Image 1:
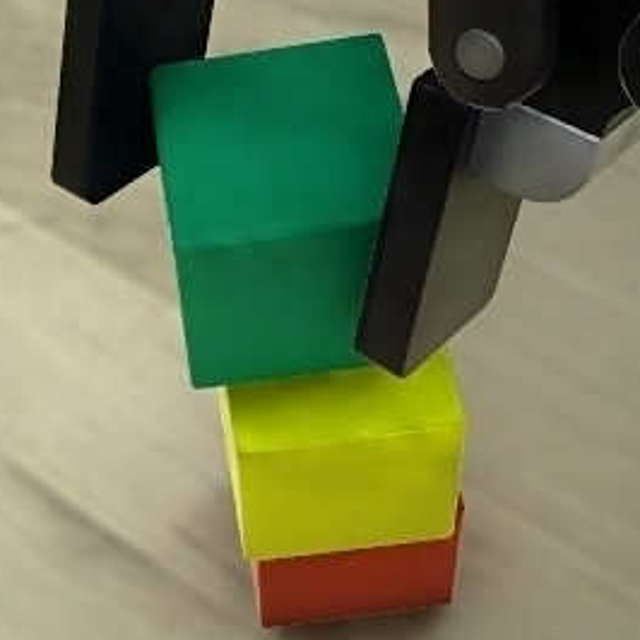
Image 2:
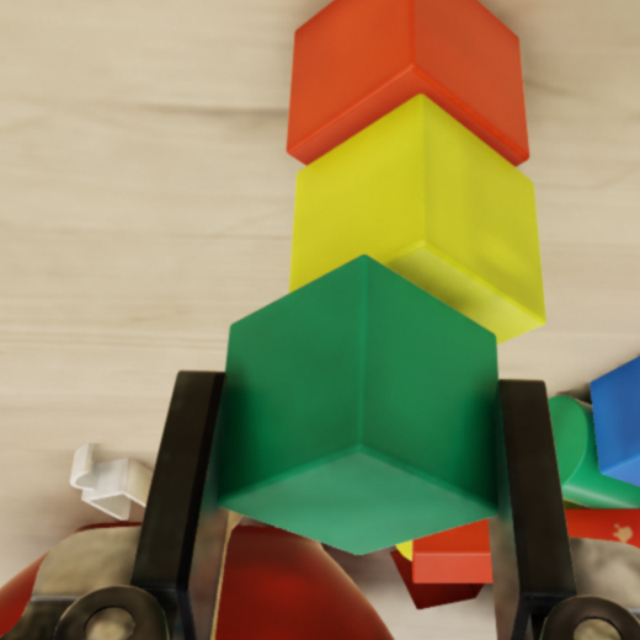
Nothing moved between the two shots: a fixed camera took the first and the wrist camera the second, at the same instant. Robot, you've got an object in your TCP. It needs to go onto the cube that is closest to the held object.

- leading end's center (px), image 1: [288, 284]
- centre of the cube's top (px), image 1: [331, 341]
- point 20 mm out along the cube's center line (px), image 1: [331, 245]
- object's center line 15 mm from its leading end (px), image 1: [285, 212]
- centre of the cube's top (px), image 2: [417, 321]
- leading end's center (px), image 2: [363, 328]
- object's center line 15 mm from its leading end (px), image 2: [361, 416]
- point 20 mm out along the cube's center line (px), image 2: [419, 437]
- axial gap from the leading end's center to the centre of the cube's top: 3 mm
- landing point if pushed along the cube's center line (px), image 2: [364, 311]
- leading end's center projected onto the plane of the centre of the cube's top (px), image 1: [288, 298]
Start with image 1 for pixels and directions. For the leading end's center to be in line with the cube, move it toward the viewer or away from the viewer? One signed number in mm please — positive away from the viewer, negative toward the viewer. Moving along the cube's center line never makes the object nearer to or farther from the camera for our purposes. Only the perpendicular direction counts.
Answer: -7
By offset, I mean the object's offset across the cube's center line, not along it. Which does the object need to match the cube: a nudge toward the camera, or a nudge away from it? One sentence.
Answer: It needs a nudge toward the camera.
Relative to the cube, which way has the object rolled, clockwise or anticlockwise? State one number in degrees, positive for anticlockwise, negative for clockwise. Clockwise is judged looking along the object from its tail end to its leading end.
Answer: -0.2
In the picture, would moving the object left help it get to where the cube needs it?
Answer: No
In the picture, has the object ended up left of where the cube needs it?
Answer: Yes
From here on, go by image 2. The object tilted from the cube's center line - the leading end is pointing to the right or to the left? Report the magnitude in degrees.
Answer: 0.4° right
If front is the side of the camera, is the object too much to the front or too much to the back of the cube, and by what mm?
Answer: Too much to the front, 3 mm.
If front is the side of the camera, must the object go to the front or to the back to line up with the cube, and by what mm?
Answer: To the back, 3 mm.
